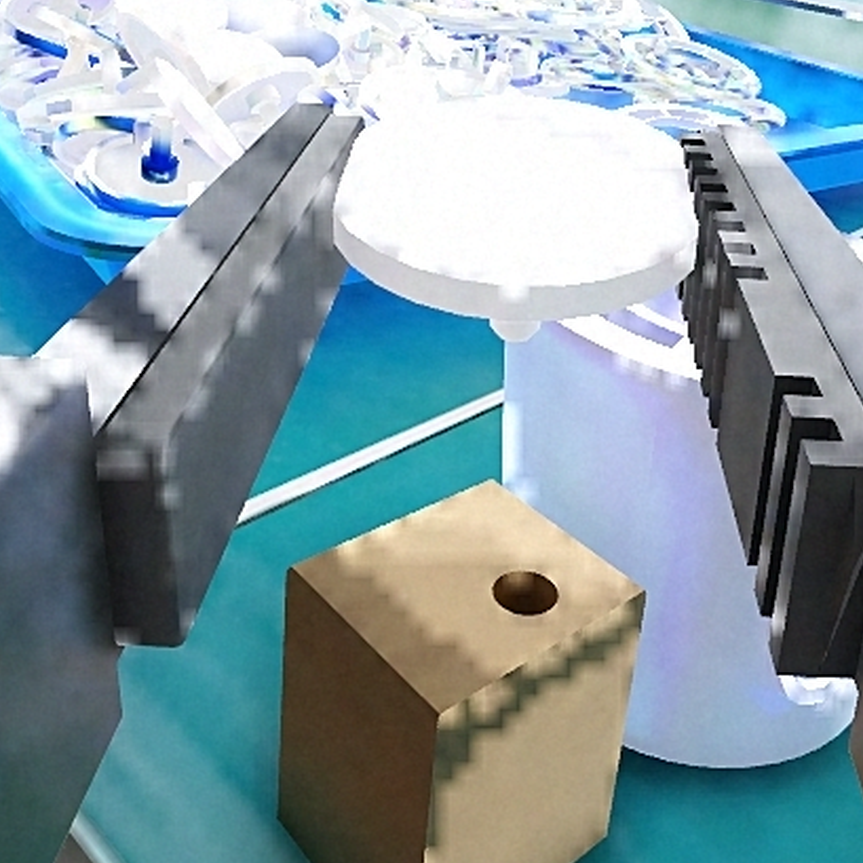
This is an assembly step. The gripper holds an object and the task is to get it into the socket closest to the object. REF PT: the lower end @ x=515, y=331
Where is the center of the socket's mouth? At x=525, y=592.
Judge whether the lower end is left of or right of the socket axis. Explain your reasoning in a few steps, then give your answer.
Lower end at x=515, y=331, socket at x=525, y=592
Gap along the axis ≈ 27.2 mm
Pushed straight in, it lands at x=488, y=578
Its miss has a component of 38.6 px left
Scale that way ≈ 10.11 px/mm
Offset = 38.6 / 10.11 = 3.8 mm
Answer: Left

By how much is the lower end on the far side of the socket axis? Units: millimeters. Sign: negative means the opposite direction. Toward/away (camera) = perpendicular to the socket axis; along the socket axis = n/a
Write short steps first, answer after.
Lower end at x=515, y=331, socket at x=525, y=592
Gap along the axis ≈ 27.2 mm
Pushed straight in, it lands at x=488, y=578
Its miss has a component of 10.0 px away from the camera
Scale that way ≈ 6.7 px/mm
Offset = 10.0 / 6.7 = 1.5 mm
Answer: +1.5

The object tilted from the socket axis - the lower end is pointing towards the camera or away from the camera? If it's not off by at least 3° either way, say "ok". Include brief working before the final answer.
If it were straight, the object would be seen about 64° from end-on
It's seen about 53° from end-on
Its rear end leans 64 - 53 = 11° towards the camera, so its lower end points away from the camera
Answer: Away

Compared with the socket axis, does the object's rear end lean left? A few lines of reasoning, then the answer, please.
Lower end at x=515, y=331
10 mm back along its center line: x=519, y=238
If it were straight, that would be at x=526, y=229
The difference has a component of 5.4 px left
At about 11.41 px/mm, that's 5.4 / 11.41 = 0.5 mm
Its rear end leans asin(0.5 / 10) = 3° that way, so its lower end points right
Answer: Yes

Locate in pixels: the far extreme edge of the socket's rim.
x=527, y=571

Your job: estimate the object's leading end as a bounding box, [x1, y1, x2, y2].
[490, 316, 540, 347]

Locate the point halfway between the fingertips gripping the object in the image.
x=522, y=180

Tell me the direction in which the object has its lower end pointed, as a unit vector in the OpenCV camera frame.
[-0.05, 0.87, 0.49]
